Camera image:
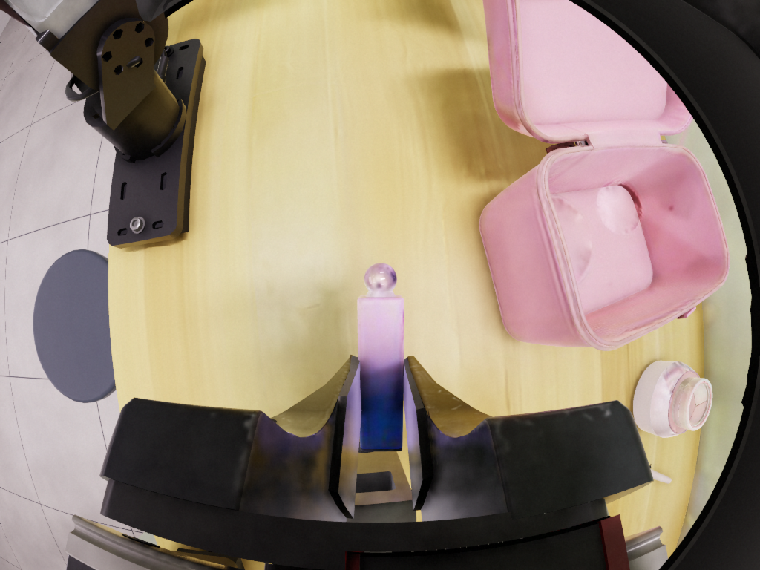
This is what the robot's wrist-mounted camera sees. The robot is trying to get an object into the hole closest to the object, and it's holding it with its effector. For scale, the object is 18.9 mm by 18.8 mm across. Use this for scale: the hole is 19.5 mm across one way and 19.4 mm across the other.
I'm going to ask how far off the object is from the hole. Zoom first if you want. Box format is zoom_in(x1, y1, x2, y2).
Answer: zoom_in(200, 240, 490, 530)
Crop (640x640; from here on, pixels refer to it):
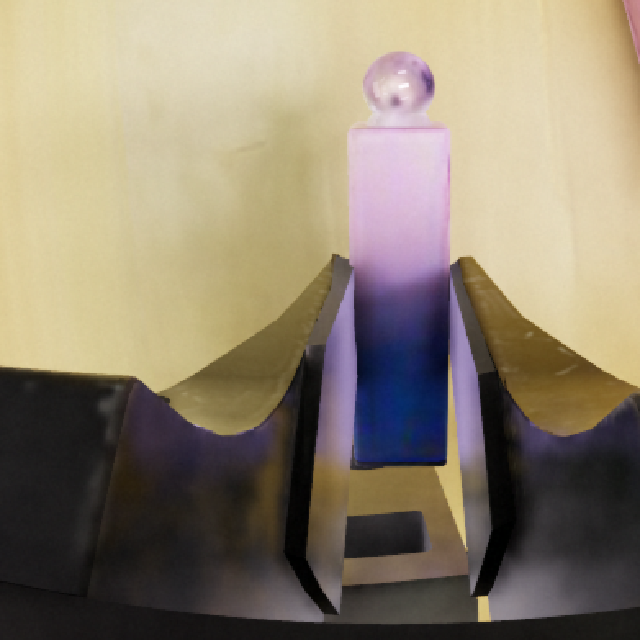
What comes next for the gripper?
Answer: Swing the object's back end 3° left and 8° away from the camera, pivoting on its leading end. Roll it 5° counterclockwise, as seen from its back end. Shift the object 5.8 mm left and 13.5 mm toward the camera. Then push it straight in.
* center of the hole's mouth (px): (378, 533)
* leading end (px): (400, 447)
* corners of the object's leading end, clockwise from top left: (359, 427), (442, 427), (447, 467), (354, 468)
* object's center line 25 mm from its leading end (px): (400, 339)
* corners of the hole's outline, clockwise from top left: (329, 517), (421, 510), (433, 551), (329, 559)
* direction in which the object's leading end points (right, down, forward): [0.01, 1.00, 0.04]
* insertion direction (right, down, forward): [0.06, 0.99, -0.10]
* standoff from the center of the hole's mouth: 14.0 mm
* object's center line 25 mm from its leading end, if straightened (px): (393, 334)
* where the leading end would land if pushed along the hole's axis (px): (404, 505)
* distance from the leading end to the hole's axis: 14.7 mm
